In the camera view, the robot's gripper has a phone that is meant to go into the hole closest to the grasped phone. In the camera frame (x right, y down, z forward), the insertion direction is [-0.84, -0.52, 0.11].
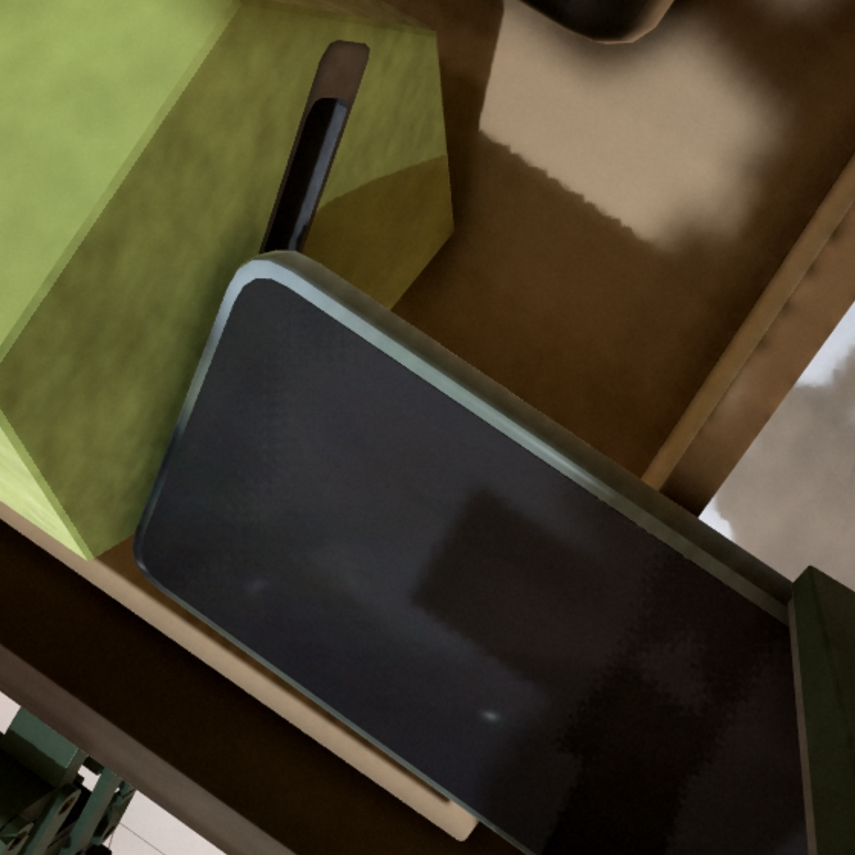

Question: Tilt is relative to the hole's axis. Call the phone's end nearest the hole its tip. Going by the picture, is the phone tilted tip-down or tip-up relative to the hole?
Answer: tip-up
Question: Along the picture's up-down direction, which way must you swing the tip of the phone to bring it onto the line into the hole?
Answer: Downward
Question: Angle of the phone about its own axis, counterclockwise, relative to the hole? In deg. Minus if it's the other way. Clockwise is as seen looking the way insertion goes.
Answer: -1.6
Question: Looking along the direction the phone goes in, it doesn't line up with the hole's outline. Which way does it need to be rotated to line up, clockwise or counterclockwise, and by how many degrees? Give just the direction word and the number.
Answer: counterclockwise 1.6
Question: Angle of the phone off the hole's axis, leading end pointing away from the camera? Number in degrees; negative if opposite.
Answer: -2.7
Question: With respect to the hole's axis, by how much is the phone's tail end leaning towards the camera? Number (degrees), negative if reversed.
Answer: -2.7
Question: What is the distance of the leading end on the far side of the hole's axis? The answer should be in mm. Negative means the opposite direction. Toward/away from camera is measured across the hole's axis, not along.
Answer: -2.9
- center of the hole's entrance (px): [268, 292]
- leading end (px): [190, 408]
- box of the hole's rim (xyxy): [197, 97, 350, 458]
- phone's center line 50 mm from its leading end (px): [406, 559]
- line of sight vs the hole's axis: 64.2 degrees
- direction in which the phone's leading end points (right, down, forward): [-0.83, -0.56, 0.07]
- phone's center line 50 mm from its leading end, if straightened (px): [409, 552]
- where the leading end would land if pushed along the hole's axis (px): [181, 402]
